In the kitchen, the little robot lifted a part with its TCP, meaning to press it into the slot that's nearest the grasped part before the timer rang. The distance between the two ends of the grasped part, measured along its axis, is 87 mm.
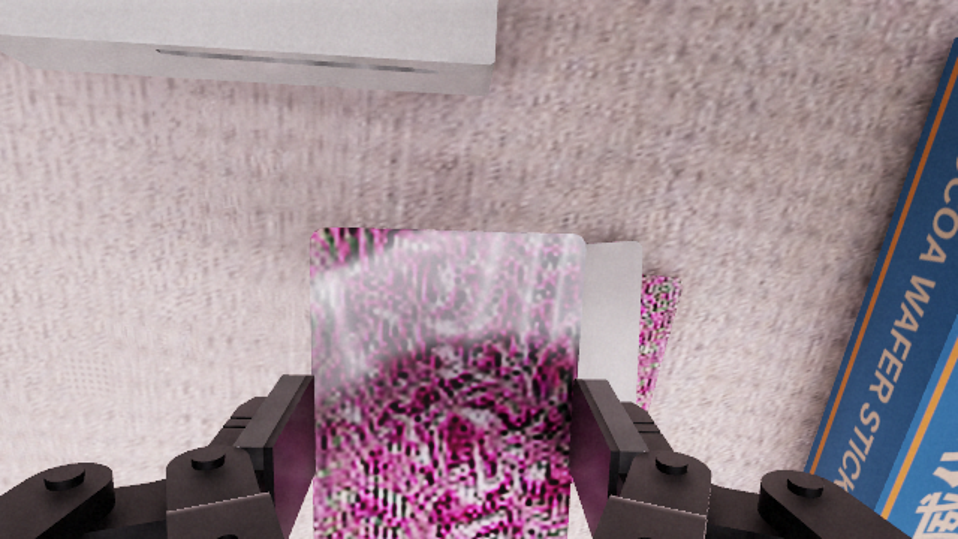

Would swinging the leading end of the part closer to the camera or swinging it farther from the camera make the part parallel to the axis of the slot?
farther
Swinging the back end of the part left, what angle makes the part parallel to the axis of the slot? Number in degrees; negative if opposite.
3
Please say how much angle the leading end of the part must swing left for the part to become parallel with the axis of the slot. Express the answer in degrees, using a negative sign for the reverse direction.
-3
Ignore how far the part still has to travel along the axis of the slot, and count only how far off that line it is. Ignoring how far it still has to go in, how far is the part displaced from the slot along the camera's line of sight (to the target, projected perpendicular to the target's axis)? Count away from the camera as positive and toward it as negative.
-11 mm
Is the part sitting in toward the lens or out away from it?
in
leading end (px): (449, 230)
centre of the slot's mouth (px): (300, 62)
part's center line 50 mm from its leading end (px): (444, 455)
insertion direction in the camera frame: [0.05, -1.00, 0.02]
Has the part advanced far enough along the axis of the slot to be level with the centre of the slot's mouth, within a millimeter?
no
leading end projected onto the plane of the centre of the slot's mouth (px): (458, 61)
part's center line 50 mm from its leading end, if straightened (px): (437, 475)
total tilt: 13°
